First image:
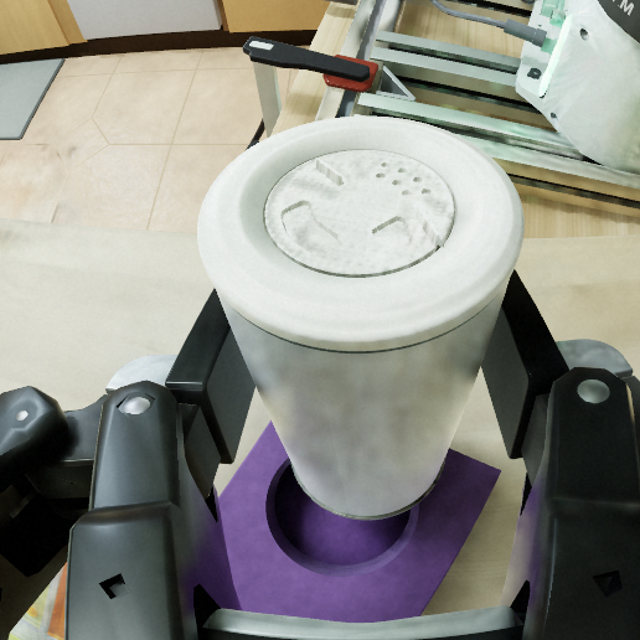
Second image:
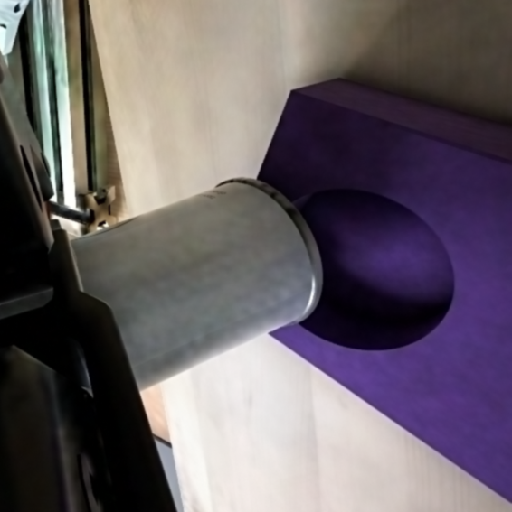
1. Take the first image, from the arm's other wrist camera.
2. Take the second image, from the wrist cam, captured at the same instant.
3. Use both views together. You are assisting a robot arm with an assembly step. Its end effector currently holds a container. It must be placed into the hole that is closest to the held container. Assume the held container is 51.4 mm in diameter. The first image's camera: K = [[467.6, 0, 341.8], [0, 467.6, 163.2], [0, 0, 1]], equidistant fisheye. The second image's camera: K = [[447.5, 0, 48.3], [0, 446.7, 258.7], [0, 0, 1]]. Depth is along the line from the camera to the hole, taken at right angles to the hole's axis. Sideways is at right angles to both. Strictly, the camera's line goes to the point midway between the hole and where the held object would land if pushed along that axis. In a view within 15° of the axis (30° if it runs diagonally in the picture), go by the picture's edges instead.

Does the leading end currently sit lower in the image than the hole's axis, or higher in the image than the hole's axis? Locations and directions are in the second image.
higher
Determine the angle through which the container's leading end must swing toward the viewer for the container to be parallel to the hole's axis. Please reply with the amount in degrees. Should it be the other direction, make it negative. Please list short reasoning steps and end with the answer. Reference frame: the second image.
Leading end at (255, 251)
50 mm back along its center line: (123, 305)
If it were straight, that would be at (153, 309)
The difference has a component of 28.3 px away from the viewer
At about 2.12 px/mm, that's 28.3 / 2.12 = 13.3 mm
Its rear end leans asin(13.3 / 50) = 15° that way, so its leading end points toward the viewer
Answer: -15
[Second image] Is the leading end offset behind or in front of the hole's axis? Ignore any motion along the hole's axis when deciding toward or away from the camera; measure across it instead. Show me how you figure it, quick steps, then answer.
Leading end at (255, 251), hole at (343, 272)
Gap along the axis ≈ 9.4 mm
Pushed straight in, it lands at (271, 243)
Its miss has a component of 36.4 px away from the viewer
Scale that way ≈ 2.83 px/mm
Offset = 36.4 / 2.83 = 12.9 mm
Answer: behind
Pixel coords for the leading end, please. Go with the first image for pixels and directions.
(368, 448)
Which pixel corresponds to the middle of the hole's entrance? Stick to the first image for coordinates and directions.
(342, 508)
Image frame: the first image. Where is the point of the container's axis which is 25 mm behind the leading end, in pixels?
(367, 420)
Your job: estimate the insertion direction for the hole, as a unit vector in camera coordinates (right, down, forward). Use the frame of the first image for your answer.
[0.01, 0.60, 0.80]
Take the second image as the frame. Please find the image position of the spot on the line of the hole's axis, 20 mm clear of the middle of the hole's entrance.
(310, 296)
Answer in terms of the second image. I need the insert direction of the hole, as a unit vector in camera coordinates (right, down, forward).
[0.80, -0.33, 0.50]
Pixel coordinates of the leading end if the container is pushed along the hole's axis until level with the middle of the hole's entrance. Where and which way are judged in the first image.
(366, 449)
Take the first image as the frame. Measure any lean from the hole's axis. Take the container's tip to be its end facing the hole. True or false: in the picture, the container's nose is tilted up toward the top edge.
False
